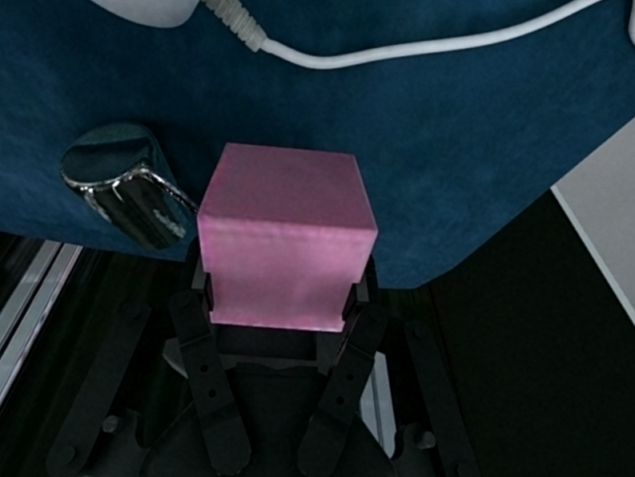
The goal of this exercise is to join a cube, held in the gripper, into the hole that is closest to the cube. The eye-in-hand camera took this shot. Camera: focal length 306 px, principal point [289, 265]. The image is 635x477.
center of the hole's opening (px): [268, 309]
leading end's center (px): [279, 281]
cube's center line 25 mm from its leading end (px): [282, 250]
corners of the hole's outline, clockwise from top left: [226, 265], [316, 273], [316, 361], [209, 353]
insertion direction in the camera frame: [-0.09, 0.55, 0.83]
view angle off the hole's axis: 25 degrees
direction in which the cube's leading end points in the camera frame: [-0.10, 0.72, 0.69]
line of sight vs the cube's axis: 43 degrees
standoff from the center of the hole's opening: 40.4 mm
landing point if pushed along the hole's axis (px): [275, 309]
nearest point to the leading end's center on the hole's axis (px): [270, 281]
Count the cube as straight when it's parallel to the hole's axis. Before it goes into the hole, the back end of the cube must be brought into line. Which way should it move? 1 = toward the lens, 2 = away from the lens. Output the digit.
1
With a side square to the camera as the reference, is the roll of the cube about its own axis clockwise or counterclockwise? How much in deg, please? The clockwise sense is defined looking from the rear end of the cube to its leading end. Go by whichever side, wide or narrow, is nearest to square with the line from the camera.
3 degrees counterclockwise
